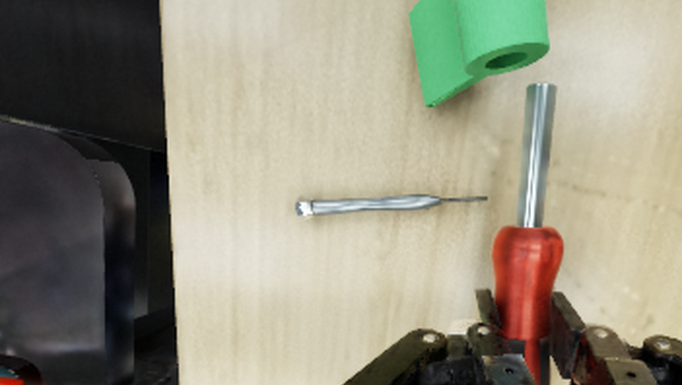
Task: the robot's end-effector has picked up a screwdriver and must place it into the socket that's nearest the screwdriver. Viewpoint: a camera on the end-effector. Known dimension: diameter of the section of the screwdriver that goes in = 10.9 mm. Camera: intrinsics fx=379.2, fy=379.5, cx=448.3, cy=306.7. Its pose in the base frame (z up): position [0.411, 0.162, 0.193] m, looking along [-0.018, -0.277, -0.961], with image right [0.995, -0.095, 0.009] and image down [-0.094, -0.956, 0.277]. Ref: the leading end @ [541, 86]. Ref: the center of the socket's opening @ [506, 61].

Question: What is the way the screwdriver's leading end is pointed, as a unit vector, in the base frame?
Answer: [0.12, 0.99, 0.04]

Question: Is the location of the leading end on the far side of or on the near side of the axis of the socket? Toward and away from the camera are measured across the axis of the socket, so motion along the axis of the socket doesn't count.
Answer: Far side

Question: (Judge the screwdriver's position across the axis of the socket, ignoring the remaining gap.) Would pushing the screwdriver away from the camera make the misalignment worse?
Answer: Yes
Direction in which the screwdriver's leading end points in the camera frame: [0.02, -0.95, -0.32]

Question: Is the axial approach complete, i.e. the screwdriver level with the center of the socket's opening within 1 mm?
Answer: No

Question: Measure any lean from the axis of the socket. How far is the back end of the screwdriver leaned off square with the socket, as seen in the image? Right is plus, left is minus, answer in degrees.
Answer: -12°

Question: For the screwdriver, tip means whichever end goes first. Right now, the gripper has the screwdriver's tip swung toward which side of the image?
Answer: Right

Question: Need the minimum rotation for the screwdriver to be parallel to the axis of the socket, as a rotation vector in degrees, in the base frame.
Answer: [-2, 0, 12]

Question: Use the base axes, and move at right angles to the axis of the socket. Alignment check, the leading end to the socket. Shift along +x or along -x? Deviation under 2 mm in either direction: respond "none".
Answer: -x
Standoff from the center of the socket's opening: 8.6 mm

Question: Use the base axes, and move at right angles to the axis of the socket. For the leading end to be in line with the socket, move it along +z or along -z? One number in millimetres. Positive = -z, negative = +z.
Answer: -5.4
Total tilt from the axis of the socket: 12°
